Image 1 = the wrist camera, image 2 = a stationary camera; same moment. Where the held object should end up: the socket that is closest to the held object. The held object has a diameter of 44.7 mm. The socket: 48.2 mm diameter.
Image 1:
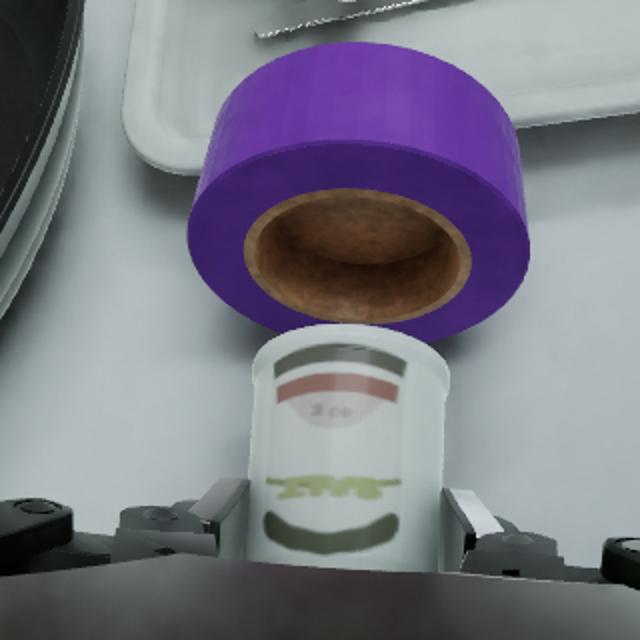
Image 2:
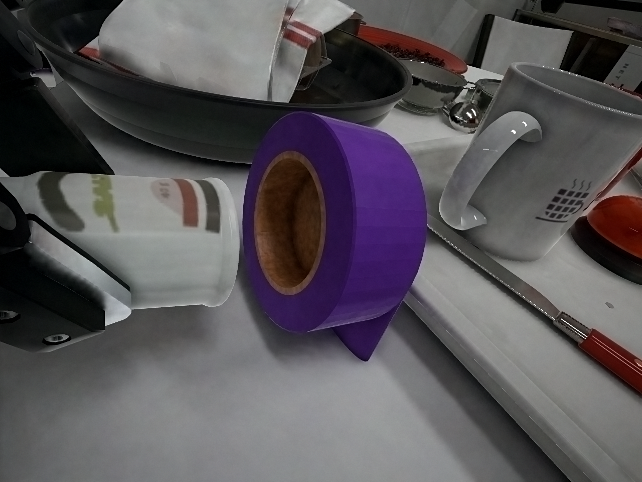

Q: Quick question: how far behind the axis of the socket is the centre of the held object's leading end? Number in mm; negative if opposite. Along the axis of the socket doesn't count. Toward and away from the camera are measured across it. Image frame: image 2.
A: 7
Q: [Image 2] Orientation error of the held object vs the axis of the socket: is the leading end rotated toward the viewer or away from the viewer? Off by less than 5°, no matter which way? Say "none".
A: none
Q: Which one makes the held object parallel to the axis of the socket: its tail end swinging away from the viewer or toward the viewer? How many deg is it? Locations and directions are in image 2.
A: Away, 1°
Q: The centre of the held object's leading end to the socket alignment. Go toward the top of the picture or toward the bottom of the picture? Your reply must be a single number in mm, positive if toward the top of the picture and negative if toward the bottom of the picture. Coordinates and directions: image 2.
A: 7
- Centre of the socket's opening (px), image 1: (356, 264)
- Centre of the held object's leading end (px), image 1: (351, 373)
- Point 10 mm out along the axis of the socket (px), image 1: (354, 300)
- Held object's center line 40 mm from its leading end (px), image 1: (342, 543)
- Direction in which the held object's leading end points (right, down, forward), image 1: [0.01, -0.73, 0.68]
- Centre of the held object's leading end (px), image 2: (215, 242)
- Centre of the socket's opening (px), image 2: (283, 223)
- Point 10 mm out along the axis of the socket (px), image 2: (259, 223)
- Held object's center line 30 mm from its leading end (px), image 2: (117, 242)
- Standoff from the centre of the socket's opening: 23 mm
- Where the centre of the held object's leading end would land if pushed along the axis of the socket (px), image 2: (274, 241)
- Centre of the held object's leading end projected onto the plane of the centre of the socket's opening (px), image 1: (356, 289)
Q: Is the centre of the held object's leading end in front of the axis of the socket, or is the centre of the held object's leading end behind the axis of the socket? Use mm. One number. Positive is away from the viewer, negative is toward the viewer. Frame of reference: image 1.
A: 10
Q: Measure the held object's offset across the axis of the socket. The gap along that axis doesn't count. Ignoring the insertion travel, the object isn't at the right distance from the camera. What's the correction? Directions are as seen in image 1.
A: Bring it closer to the camera.
